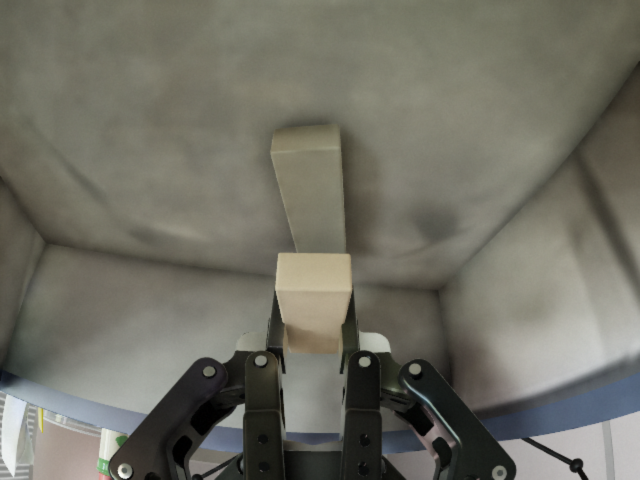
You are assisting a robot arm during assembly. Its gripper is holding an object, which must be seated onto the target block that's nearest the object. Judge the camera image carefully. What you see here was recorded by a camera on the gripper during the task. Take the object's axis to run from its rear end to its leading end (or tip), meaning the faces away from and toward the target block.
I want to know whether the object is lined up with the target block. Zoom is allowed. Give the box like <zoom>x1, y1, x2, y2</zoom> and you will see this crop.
<zoom>140, 30, 490, 380</zoom>
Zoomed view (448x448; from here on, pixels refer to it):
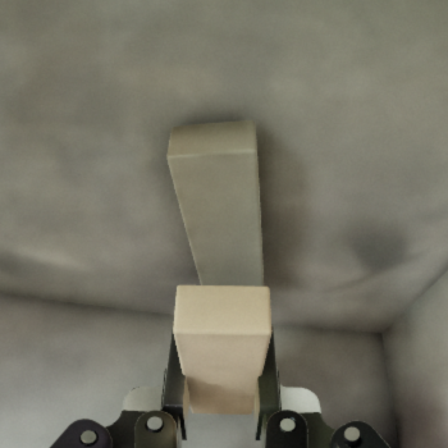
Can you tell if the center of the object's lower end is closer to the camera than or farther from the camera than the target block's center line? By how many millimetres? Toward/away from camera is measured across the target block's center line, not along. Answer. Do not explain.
Farther, 22.1 mm
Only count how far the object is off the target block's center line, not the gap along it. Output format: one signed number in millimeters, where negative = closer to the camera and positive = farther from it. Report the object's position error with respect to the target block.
22.1
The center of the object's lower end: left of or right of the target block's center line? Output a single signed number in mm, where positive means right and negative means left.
0.0
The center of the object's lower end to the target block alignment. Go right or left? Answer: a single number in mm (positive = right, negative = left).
0.0
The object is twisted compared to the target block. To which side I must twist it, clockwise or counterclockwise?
Counterclockwise
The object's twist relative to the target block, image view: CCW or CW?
CW
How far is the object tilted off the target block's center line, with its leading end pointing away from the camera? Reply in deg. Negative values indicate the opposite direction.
1
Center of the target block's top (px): (224, 238)
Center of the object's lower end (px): (222, 344)
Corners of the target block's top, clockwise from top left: (164, 155), (258, 148), (264, 295), (202, 297)
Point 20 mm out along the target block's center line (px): (223, 290)
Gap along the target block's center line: 28.2 mm
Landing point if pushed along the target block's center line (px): (223, 275)
